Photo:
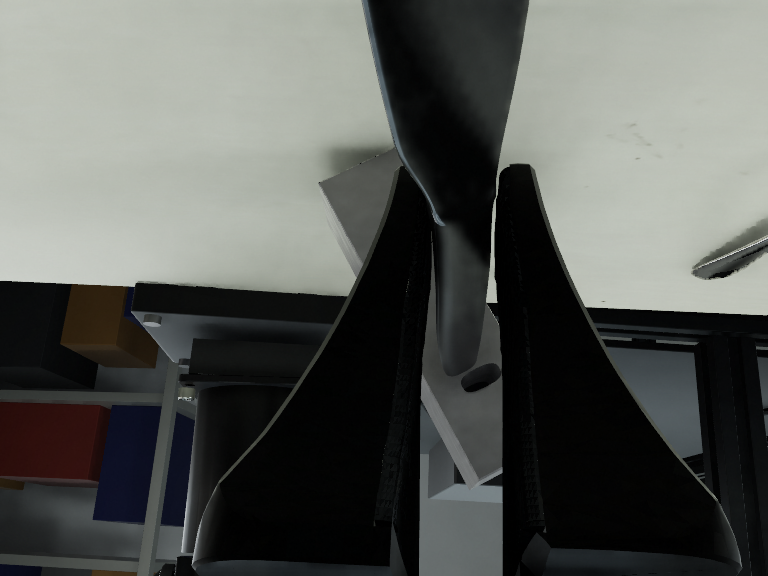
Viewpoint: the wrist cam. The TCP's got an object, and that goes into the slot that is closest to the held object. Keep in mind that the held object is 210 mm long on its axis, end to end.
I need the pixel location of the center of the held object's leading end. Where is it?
(459, 365)
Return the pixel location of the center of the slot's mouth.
(481, 377)
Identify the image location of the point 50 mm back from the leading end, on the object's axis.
(460, 313)
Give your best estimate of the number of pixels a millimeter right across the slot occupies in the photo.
3.4
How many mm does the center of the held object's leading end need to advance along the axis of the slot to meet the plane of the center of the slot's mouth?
Can't tell exactly when looking along the axis: about 0 to 12 mm. A side view would help.
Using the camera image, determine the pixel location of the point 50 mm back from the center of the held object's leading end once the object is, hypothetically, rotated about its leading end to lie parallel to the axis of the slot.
(475, 313)
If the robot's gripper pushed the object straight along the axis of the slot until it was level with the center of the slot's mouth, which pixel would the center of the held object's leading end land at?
(458, 369)
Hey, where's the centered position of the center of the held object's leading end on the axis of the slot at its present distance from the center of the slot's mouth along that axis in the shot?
(482, 373)
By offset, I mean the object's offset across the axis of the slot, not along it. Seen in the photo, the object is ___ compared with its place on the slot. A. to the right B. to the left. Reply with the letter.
B
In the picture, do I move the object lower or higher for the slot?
Move it lower in the picture.
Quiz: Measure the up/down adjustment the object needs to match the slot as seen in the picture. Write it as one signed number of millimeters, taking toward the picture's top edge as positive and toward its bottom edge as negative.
-2.3 mm
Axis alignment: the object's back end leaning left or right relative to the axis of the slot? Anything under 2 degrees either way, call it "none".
left
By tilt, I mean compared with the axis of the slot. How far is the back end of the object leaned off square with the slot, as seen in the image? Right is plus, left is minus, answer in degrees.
-4°
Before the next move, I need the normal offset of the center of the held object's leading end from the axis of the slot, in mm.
6.8 mm
